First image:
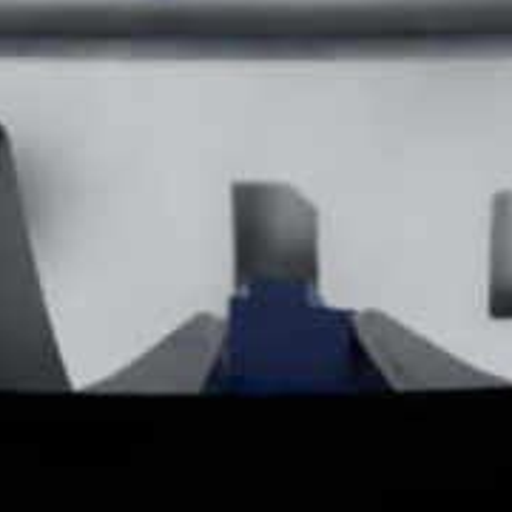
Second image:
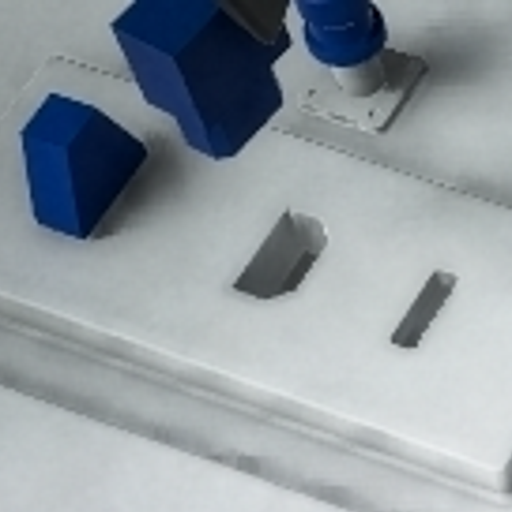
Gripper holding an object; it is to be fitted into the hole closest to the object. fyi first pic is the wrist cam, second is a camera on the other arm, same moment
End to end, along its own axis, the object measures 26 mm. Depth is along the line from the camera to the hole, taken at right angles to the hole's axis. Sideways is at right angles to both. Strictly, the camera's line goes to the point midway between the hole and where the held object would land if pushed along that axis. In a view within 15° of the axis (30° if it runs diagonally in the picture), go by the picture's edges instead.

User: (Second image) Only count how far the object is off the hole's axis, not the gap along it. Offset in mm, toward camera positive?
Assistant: -1.8 mm

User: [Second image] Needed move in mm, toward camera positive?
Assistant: 1.8 mm

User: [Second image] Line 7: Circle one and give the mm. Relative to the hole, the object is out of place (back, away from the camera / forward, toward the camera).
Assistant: Back, away from the camera, 1.8 mm

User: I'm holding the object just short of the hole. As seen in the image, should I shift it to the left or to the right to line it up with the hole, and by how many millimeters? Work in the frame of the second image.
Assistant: To the left, 1.6 mm
